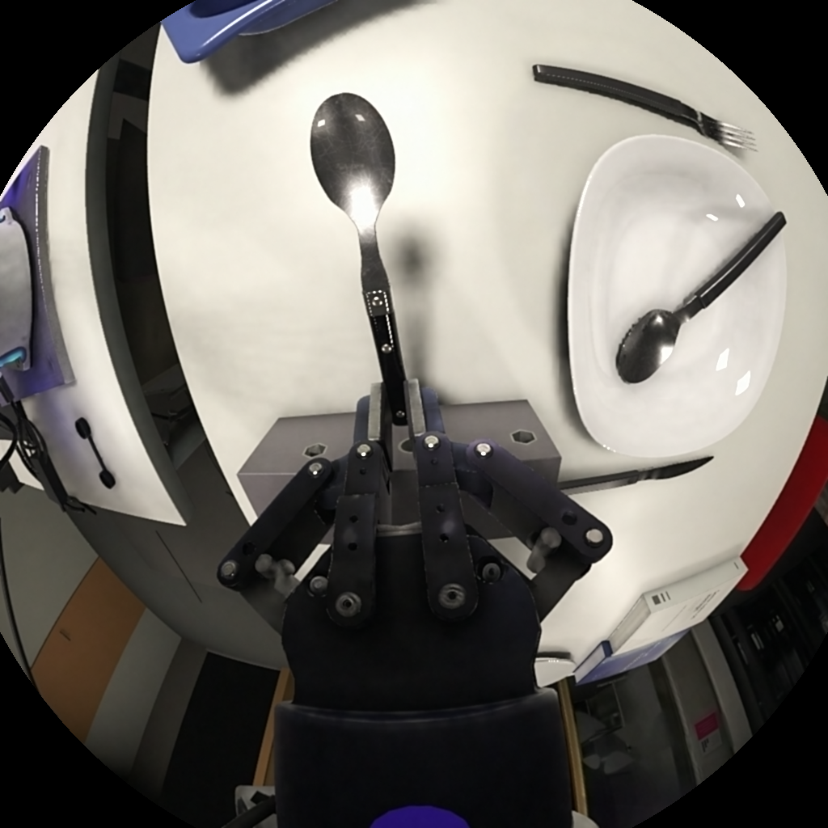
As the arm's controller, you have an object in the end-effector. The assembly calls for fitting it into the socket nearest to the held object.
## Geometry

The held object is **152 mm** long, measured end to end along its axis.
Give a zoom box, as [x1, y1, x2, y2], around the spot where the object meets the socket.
[300, 350, 450, 500]
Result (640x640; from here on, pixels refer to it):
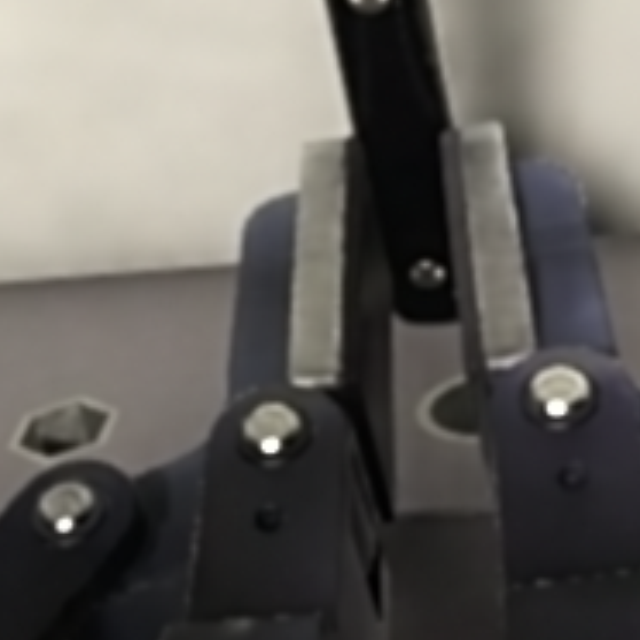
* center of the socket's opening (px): [497, 405]
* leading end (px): [441, 317]
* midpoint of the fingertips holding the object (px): [417, 197]
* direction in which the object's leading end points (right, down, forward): [0.11, 0.68, 0.72]
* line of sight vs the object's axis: 42.2°
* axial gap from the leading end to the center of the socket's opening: 11.6 mm
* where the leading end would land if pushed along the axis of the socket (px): [452, 395]
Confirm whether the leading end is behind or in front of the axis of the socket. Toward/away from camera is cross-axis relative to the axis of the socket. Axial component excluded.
behind
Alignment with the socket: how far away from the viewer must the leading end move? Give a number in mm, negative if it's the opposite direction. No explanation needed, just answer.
-3.6
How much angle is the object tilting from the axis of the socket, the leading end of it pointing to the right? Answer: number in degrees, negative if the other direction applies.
+2.5
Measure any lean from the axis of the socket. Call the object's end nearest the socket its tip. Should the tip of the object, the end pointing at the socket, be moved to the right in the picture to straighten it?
No
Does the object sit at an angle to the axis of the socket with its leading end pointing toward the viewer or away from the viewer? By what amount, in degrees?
away, 18.6°
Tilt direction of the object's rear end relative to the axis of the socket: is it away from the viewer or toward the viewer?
toward
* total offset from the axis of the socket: 6.7 mm
